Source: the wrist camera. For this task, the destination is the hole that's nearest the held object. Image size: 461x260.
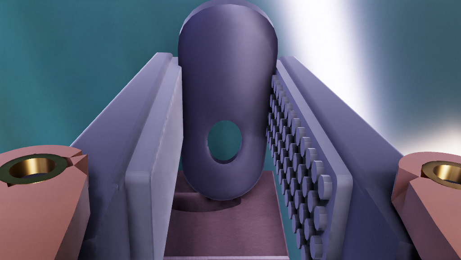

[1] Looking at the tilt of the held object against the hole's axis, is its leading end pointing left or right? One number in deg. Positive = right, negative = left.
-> -1
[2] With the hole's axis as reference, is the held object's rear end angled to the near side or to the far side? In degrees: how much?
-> near side, 1 degree
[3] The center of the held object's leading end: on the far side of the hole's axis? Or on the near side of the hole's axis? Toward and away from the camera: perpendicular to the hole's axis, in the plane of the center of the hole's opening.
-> far side
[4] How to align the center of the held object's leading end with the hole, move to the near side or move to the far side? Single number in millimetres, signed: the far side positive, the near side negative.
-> -1.9
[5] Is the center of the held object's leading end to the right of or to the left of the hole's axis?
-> right
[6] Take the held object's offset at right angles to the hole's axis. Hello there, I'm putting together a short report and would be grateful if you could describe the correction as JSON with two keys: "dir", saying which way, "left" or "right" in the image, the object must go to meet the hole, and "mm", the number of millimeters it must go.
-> {"dir": "left", "mm": 6.6}
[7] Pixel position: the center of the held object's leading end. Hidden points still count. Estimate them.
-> (221, 195)
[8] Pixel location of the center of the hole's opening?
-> (199, 202)
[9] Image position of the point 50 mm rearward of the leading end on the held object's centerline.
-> (228, 31)
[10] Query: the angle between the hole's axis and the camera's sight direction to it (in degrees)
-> 48 degrees
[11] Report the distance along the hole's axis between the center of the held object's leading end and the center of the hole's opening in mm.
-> 1.0 mm
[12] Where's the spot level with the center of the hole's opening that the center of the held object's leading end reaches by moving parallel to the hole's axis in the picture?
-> (221, 197)
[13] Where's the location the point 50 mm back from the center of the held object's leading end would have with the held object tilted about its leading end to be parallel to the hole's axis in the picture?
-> (225, 29)
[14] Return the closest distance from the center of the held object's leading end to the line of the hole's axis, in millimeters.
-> 6.9 mm
